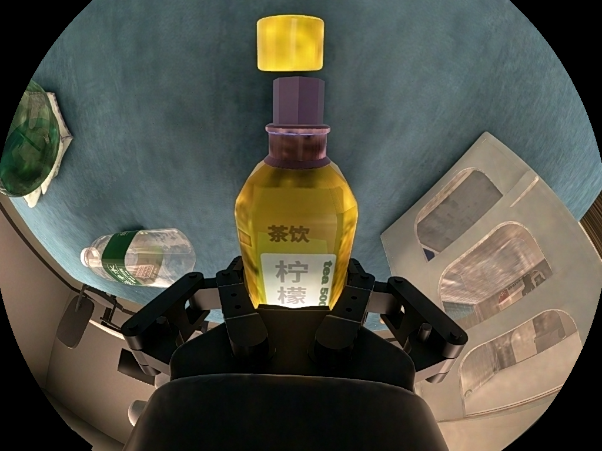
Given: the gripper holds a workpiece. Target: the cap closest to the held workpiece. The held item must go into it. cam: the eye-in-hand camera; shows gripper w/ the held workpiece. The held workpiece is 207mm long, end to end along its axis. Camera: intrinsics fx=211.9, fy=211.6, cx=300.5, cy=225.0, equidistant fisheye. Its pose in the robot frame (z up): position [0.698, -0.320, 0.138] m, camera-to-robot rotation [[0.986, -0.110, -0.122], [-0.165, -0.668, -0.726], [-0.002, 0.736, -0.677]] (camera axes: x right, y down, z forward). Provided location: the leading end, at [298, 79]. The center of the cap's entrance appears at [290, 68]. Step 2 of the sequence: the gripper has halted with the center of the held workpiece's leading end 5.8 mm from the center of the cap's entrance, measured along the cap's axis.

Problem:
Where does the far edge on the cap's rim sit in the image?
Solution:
[290, 66]

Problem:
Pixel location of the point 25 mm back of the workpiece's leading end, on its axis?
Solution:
[297, 128]

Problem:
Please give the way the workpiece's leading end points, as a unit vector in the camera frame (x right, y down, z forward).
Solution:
[0.02, -0.85, -0.53]

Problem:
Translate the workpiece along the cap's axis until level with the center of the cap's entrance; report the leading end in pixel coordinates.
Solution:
[299, 68]

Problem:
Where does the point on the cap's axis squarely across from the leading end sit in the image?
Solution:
[290, 79]

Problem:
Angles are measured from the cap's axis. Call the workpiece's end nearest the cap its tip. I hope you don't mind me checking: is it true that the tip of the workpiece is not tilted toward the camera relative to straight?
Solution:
Yes

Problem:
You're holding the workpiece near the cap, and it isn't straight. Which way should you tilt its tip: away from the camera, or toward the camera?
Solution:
toward

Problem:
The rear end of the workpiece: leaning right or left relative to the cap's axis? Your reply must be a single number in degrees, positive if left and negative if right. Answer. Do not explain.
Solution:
1

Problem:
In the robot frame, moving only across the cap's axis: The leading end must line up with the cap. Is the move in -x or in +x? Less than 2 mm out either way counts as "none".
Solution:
-x

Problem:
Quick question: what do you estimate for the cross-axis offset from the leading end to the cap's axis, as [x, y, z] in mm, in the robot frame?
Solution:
[-4.1, 0.8, 0.6]

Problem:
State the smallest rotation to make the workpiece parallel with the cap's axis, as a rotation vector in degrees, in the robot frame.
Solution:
[15, -3, 0]

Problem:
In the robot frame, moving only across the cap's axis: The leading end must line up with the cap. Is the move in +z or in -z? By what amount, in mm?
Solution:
Can't tell exactly from this view: somewhere between 9 mm -z and 12 mm +z. A closer look or another angle would help.

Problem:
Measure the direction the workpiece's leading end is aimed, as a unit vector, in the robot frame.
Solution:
[0.18, 0.95, -0.26]

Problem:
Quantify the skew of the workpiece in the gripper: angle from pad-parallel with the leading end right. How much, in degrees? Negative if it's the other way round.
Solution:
0

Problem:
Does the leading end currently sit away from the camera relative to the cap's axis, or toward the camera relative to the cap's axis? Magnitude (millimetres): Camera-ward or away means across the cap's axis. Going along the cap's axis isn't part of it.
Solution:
Hard to tell from this view: probably between 19 mm toward and 5 mm away. A closer look or another angle would help.
